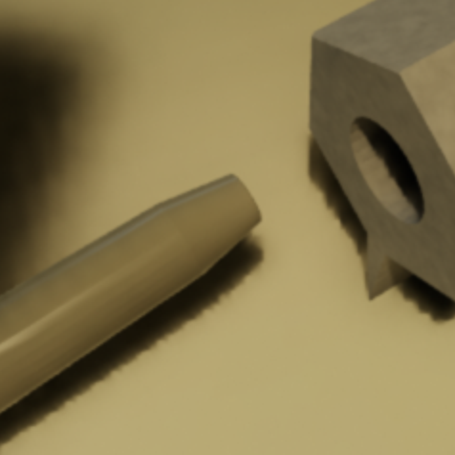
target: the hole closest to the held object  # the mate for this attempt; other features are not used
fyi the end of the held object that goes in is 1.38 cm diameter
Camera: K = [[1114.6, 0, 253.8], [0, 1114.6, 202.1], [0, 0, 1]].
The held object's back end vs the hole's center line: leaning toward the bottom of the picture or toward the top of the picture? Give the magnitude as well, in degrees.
3° down
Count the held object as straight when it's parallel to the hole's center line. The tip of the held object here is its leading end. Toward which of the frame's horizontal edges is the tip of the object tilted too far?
Toward the top edge
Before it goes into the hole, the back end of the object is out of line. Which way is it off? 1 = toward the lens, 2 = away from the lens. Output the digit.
2
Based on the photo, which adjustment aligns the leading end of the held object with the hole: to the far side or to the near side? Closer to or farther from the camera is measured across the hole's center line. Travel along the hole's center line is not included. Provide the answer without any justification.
near side
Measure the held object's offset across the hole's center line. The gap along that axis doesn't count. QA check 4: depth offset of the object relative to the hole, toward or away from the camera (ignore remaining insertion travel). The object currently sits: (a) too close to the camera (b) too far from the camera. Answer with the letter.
b
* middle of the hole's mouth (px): (386, 171)
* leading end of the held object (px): (246, 197)
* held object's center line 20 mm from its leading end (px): (132, 269)
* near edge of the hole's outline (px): (408, 159)
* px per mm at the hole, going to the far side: 2.7
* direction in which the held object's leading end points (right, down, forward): [0.83, -0.53, 0.19]
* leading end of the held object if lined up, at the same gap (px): (285, 229)
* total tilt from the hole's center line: 6°
